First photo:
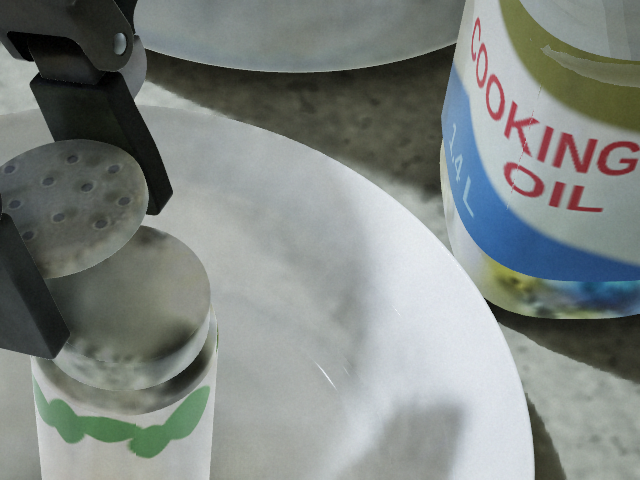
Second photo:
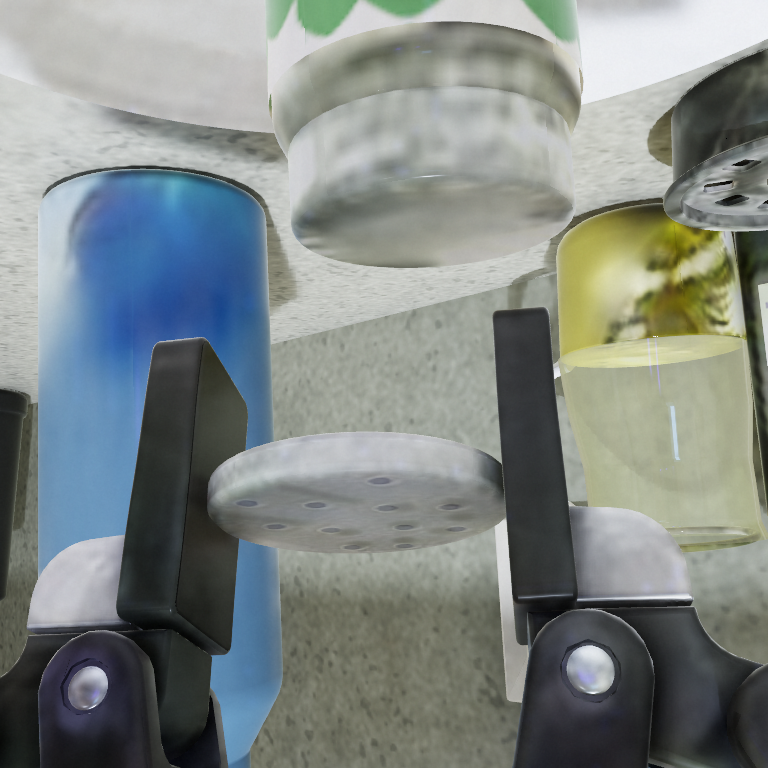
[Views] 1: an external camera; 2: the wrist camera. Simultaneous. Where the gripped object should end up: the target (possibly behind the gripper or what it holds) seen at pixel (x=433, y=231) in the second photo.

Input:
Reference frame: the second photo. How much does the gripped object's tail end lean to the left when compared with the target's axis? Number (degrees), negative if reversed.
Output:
1

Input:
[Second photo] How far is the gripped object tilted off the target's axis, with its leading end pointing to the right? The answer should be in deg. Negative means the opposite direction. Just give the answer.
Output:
1

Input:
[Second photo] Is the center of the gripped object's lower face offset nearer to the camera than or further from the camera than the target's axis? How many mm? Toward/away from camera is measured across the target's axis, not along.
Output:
7.3 mm nearer

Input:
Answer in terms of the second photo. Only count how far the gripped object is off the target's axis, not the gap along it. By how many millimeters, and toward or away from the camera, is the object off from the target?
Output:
7.3 mm toward the camera.

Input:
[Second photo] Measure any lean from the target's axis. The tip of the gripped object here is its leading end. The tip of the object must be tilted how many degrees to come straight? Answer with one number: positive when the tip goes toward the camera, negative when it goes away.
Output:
+16°

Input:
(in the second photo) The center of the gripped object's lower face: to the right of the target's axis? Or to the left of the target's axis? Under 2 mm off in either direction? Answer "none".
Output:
Left

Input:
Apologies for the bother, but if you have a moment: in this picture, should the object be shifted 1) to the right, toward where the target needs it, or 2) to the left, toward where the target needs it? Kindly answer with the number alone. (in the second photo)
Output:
1
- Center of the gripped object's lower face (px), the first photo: (61, 215)
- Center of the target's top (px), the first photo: (123, 290)
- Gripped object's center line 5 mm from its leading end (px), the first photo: (54, 198)
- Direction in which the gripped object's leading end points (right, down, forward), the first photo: [0.16, 0.70, 0.70]
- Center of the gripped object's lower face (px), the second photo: (359, 482)
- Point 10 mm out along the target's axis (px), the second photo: (437, 298)
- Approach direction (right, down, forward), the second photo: [-0.05, -0.99, 0.14]
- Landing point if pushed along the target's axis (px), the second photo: (346, 220)
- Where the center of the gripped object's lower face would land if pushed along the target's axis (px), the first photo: (67, 309)

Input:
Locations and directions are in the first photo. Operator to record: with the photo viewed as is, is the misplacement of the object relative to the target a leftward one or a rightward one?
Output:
Leftward

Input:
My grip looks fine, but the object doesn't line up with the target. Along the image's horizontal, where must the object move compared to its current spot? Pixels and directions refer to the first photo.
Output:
To the right of it.
